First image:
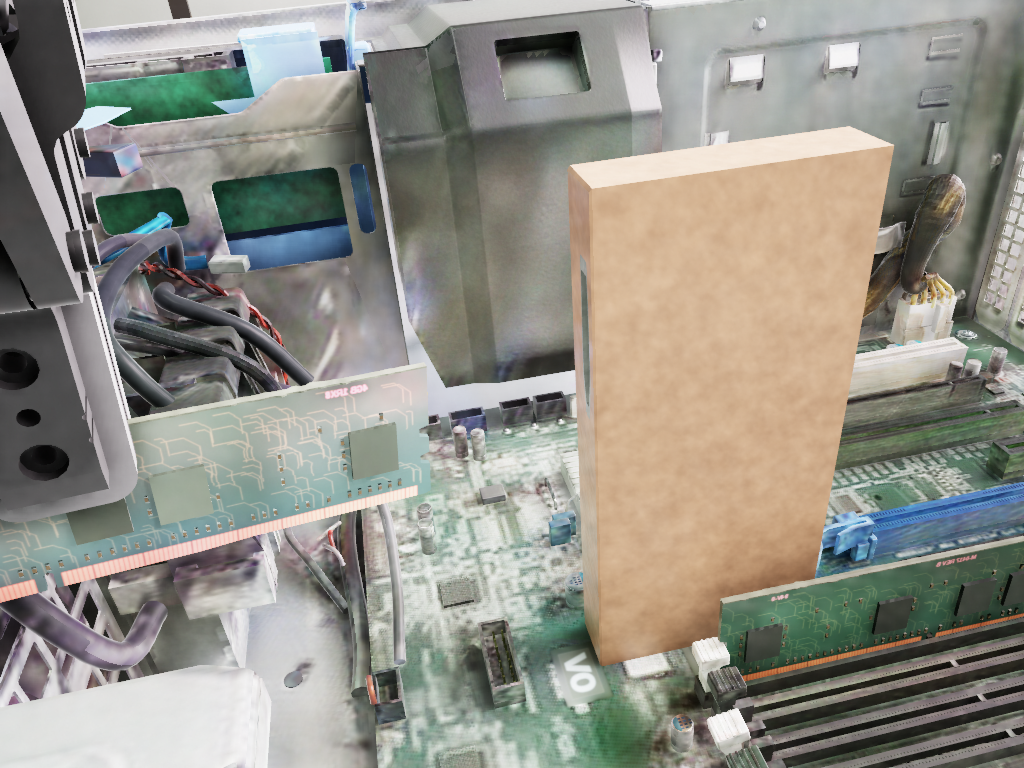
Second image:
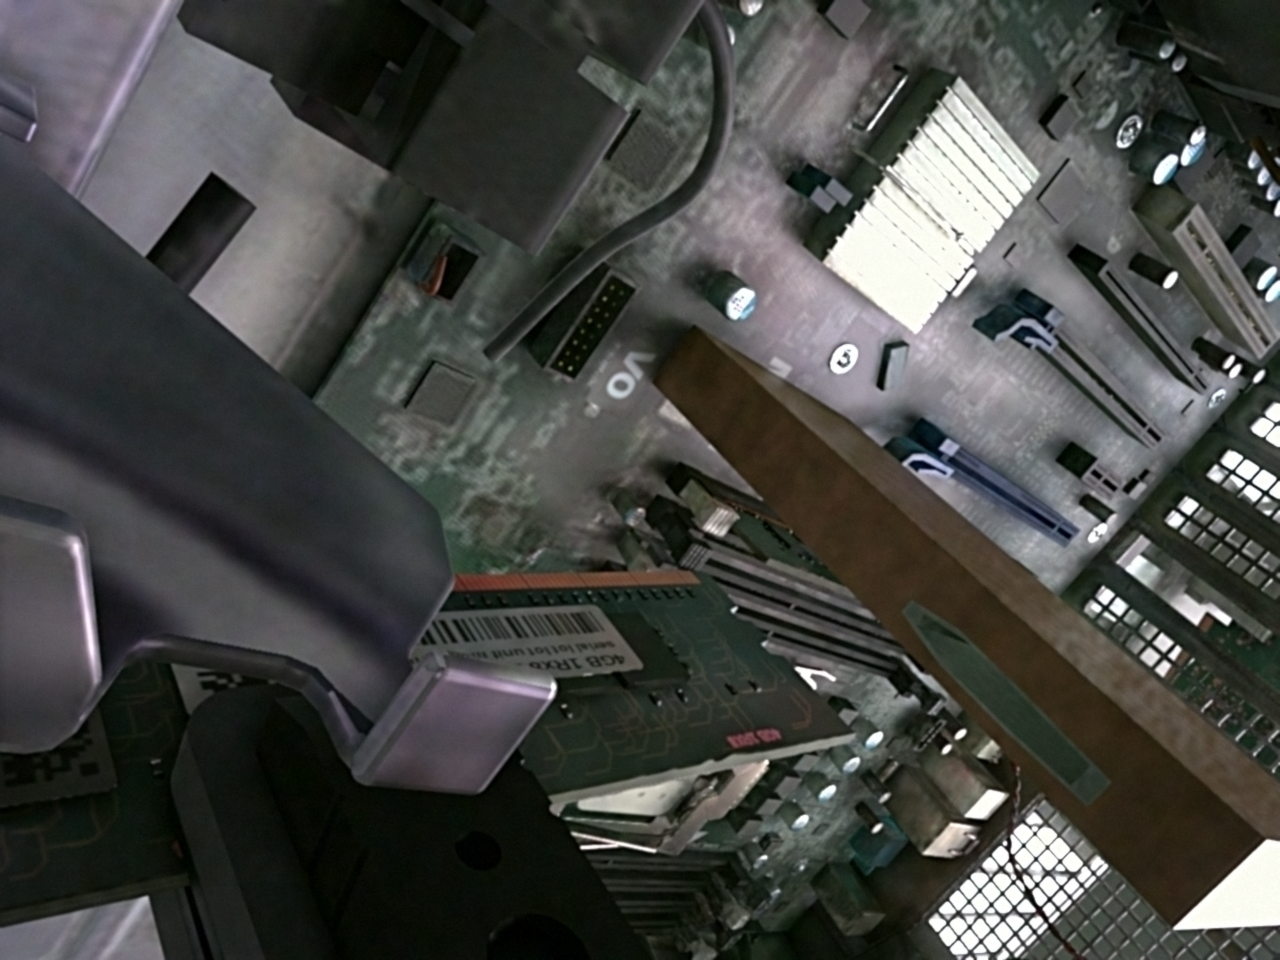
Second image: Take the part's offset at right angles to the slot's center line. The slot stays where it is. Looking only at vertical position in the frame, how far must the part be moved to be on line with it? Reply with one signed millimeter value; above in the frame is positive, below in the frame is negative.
+3.5 mm
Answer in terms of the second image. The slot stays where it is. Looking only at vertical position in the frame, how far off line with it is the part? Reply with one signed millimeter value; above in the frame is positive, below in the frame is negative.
-3.5 mm
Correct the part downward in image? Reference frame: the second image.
No
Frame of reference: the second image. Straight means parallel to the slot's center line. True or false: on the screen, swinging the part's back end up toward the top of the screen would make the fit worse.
False
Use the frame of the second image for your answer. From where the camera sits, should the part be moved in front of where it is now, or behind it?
in front
